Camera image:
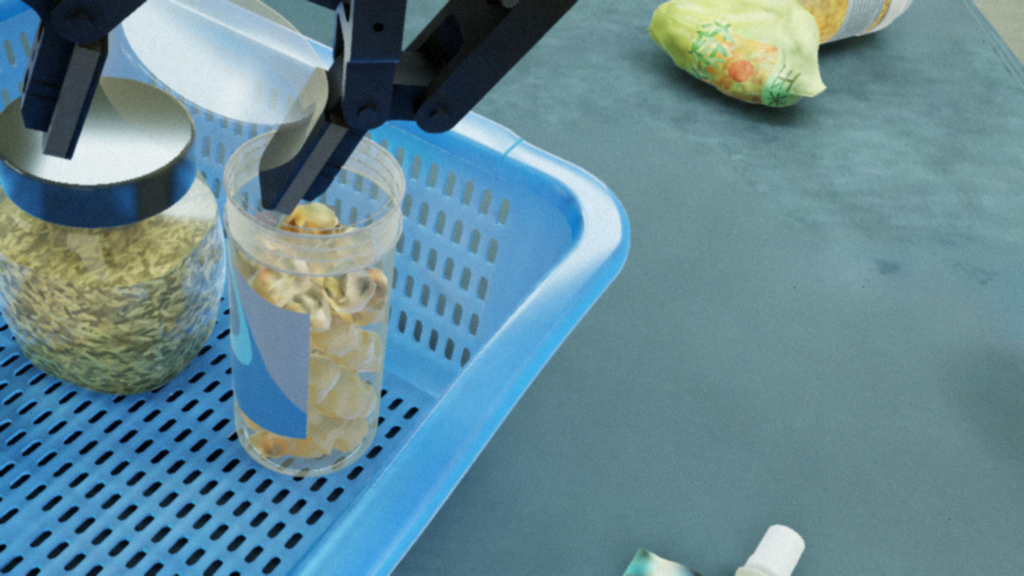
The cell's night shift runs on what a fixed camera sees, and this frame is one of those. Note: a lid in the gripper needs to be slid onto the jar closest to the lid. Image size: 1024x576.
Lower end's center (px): [206, 91]
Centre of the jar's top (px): [315, 177]
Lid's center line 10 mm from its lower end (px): [220, 62]
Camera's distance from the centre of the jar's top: 34.2 cm
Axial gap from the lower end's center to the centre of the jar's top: 47 mm
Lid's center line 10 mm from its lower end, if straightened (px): [204, 57]
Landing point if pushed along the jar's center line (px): [212, 231]
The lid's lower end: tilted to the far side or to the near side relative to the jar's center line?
Far side
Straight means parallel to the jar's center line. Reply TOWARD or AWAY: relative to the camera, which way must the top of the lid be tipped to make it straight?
AWAY
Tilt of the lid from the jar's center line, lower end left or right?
Left
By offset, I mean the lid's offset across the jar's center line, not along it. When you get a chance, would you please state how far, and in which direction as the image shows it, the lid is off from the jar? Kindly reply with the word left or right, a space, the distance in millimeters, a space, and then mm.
left 30 mm
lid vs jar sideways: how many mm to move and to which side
30 mm, right
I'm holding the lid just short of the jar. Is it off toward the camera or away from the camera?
It's off toward the camera.
